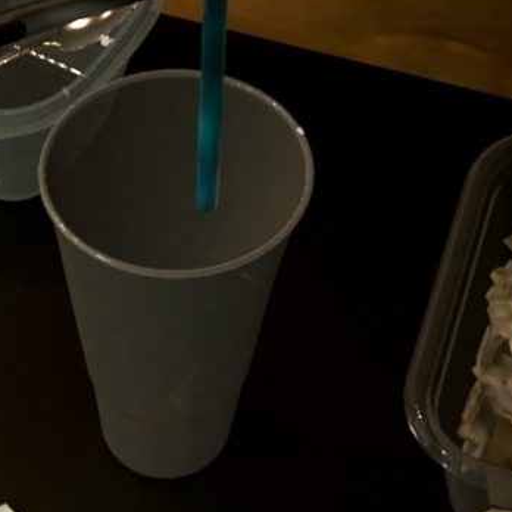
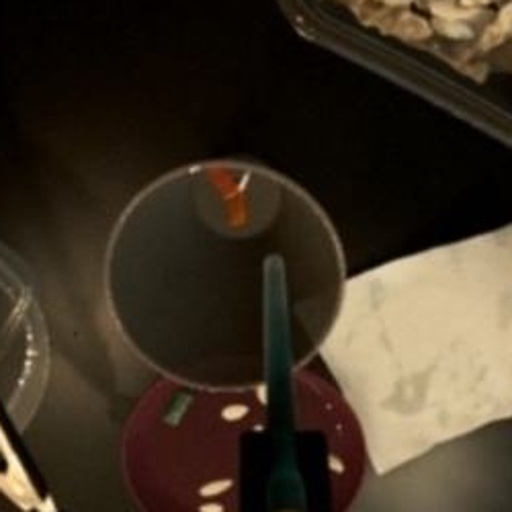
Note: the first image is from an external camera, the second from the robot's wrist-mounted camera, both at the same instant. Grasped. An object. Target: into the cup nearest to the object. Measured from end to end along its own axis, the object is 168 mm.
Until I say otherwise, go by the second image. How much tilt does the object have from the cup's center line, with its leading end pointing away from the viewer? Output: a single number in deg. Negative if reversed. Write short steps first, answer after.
Leading end at (273, 262)
50 mm back along its center line: (276, 310)
If it were straight, that would be at (277, 309)
The difference has a component of 1.5 px away from the viewer
At about 2.89 px/mm, that's 1.5 / 2.89 = 0.5 mm
Its rear end leans asin(0.5 / 50) = 1° that way, so its leading end points toward the viewer
Answer: -1
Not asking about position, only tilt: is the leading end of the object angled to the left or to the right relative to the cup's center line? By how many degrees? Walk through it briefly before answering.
Leading end at (273, 262)
50 mm back along its center line: (276, 310)
If it were straight, that would be at (277, 309)
The difference has a component of 1.5 px to the left
At about 3.09 px/mm, that's 1.5 / 3.09 = 0.5 mm
Its rear end leans asin(0.5 / 50) = 1° that way, so its leading end points to the right
Answer: Right, 1°
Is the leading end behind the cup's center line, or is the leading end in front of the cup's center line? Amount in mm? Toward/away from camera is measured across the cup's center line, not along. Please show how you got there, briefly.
The second image: leading end at (273, 262), cup at (223, 283)
The first image: leading end at (206, 206), cup at (175, 166)
Let g be the gap along the axis, d the offset away from the second image's camera, and s the offset to the right in the second image
s ≈ 19.6 mm
In the second image it looks -11.1 mm out along the axis: 0.33 g + 0.94 d - 0.11 s = -11.1
In the first image it looks -13.5 mm out along the axis: 0.67 g - 0.06 d - 0.74 s = -13.5
Solving: g = 0.6 mm, d = -9.7 mm
Answer: In front, 9.7 mm
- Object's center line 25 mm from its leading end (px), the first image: (208, 156)
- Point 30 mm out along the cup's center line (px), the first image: (177, 106)
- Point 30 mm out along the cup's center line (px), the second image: (219, 311)
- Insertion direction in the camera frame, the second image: [-0.11, -0.33, 0.94]
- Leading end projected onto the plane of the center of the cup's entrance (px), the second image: (273, 262)
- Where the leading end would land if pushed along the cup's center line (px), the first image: (206, 207)
